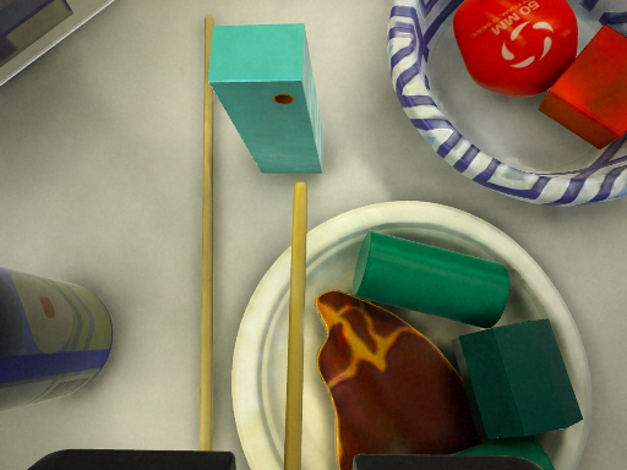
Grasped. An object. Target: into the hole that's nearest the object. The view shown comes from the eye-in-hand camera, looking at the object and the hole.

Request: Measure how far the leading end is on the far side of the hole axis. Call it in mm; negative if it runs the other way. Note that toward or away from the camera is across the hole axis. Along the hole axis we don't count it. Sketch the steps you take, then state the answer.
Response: Leading end at (300, 183), hole at (283, 99)
Gap along the axis ≈ 28.9 mm
Pushed straight in, it lands at (304, 103)
Its miss has a component of 2.9 px away from the camera
Scale that way ≈ 1.43 px/mm
Offset = 2.9 / 1.43 = 2.0 mm
So: +2.0
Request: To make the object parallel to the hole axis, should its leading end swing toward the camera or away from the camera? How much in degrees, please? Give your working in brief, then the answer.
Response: If it were straight, the object would be seen about 71° from end-on
It's seen about 71° from end-on
Its tail end leans 71 - 71 = 0°
So: 0°
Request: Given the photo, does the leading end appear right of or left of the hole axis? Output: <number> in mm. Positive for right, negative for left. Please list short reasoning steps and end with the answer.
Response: Leading end at (300, 183), hole at (283, 99)
Gap along the axis ≈ 28.9 mm
Pushed straight in, it lands at (304, 103)
Its miss has a component of 20.8 px right
Scale that way ≈ 2.94 px/mm
Offset = 20.8 / 2.94 = 7.1 mm
So: +7.1
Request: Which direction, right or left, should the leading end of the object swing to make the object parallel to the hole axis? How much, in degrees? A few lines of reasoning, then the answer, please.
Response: Leading end at (300, 183)
50 mm back along its center line: (296, 338)
If it were straight, that would be at (294, 338)
The difference has a component of 1.9 px right
At about 3.26 px/mm, that's 1.9 / 3.26 = 0.6 mm
Its tail end leans asin(0.6 / 50) = 1° that way, so its leading end points left
So: Right, 1°
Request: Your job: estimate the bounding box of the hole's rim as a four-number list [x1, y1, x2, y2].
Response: [274, 94, 292, 103]
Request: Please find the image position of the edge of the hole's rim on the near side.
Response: (283, 94)
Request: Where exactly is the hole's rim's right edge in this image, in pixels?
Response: (292, 99)
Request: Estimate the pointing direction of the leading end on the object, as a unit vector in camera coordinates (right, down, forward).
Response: [0.02, -0.97, 0.23]
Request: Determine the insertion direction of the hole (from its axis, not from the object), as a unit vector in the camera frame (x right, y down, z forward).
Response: [0.04, -0.98, 0.21]
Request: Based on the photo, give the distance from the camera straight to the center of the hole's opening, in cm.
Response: 16.6 cm
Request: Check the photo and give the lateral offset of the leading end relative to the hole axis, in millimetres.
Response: 7.4 mm
